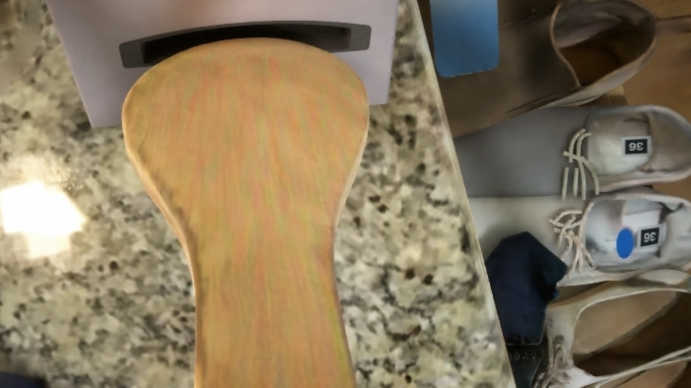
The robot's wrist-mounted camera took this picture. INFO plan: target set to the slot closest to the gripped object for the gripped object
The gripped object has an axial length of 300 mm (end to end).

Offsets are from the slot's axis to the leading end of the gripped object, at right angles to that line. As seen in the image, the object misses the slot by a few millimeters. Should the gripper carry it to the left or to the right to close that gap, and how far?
To the right, 1.9 mm
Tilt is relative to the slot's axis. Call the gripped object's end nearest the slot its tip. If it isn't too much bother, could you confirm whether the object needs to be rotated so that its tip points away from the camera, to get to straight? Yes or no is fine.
No
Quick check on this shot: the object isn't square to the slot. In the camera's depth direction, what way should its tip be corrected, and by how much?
Toward the camera, 16°
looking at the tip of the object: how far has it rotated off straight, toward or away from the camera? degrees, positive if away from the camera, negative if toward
+16°
